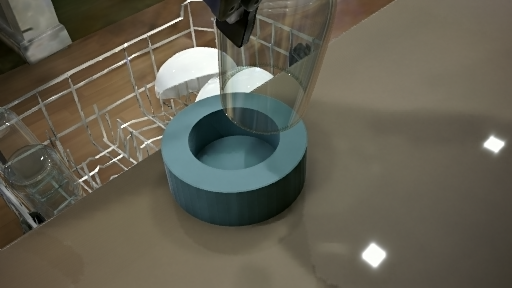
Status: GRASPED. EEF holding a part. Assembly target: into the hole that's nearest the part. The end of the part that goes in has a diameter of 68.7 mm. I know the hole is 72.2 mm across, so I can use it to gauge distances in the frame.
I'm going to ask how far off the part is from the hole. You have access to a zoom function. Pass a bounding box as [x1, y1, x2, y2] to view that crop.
[170, 0, 410, 240]
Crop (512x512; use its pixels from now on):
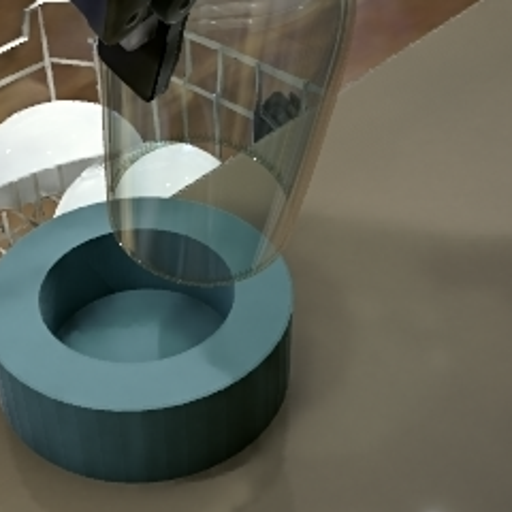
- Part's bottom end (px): (201, 210)
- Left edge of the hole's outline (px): (38, 297)
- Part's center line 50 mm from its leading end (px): (214, 110)
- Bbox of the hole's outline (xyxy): [38, 228, 235, 363]
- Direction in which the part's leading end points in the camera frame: [-0.07, 0.54, 0.84]
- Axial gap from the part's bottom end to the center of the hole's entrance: 31.6 mm
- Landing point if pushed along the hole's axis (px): (203, 277)
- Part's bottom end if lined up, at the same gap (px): (130, 224)
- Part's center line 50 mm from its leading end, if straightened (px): (196, 86)
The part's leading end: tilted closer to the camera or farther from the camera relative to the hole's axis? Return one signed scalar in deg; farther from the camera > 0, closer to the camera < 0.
14
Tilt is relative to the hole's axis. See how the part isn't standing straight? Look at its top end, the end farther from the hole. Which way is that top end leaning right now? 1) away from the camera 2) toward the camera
2
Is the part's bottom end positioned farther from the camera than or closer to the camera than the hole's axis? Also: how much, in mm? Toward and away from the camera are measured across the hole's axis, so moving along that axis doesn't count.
Farther, 5.5 mm
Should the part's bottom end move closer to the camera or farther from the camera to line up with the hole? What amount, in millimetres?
Closer, 5.5 mm
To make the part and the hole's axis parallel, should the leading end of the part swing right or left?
Right
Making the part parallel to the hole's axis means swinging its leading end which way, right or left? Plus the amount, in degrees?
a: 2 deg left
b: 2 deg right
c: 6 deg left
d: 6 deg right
d
